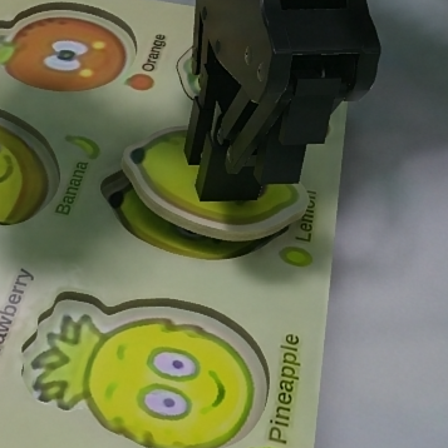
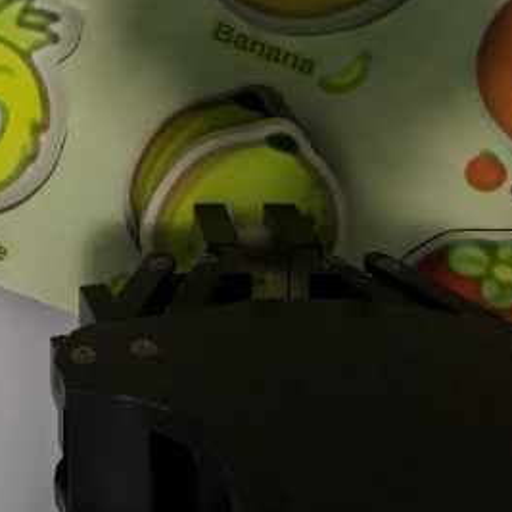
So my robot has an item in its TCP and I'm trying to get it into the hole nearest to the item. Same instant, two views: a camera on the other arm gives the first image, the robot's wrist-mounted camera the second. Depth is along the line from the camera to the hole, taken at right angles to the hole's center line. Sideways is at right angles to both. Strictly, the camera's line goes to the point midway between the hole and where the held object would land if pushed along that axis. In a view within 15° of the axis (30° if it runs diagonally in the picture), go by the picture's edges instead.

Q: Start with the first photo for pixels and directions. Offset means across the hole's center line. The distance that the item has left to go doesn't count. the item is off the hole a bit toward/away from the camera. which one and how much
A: away, 4.5 mm
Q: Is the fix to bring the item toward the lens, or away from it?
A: Toward the lens, 4.5 mm.
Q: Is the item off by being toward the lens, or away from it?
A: Away from the lens, 4.5 mm.
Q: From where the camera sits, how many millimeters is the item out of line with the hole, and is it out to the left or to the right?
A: 4.2 mm, to the right
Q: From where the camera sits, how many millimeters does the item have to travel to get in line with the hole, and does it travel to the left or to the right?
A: 4.2 mm, to the left
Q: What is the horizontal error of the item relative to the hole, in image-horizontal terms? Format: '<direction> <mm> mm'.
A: right 4.2 mm
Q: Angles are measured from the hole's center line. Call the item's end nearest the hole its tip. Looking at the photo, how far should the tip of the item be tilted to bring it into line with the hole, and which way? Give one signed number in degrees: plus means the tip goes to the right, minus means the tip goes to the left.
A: 5°
